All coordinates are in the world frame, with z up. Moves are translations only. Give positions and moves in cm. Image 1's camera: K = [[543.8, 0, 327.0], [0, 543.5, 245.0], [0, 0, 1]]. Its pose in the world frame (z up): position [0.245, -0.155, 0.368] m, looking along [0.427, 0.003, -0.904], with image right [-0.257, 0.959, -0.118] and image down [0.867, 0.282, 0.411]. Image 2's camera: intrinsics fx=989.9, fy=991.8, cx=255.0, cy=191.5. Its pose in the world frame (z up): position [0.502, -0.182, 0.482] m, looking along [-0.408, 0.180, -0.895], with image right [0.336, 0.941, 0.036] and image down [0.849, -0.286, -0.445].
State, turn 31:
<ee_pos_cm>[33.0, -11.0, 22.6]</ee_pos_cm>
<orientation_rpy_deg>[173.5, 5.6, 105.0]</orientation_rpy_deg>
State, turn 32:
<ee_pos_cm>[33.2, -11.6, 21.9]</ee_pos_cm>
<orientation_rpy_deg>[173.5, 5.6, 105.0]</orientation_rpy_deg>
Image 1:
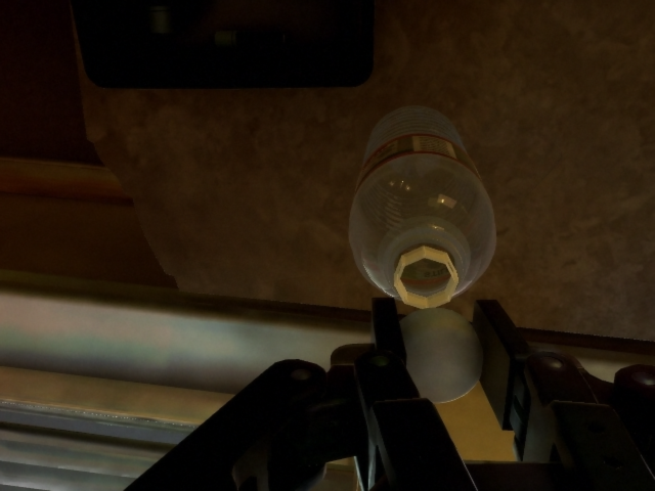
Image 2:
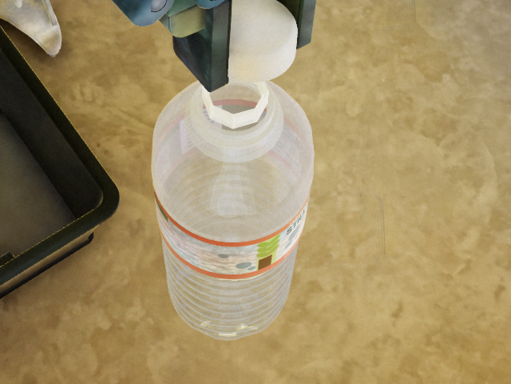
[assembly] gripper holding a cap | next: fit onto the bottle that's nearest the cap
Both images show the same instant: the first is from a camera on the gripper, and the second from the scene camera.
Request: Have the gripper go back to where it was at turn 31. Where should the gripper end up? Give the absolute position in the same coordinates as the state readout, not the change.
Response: [33.0, -11.0, 22.6]
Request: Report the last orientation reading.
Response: [173.5, 5.6, 105.0]
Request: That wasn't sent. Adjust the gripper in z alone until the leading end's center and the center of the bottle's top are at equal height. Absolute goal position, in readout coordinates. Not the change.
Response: [33.2, -11.6, 18.8]
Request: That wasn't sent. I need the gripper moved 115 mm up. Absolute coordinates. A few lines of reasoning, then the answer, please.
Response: Now at [33.2, -11.6, 21.9]
Move by [0.0, 0.0, 11.5]
x: 33.2 + 0.0 = 33.2
y: -11.6 + 0.0 = -11.6
z: 21.9 + 11.5 = 33.4
Answer: [33.2, -11.6, 33.4]
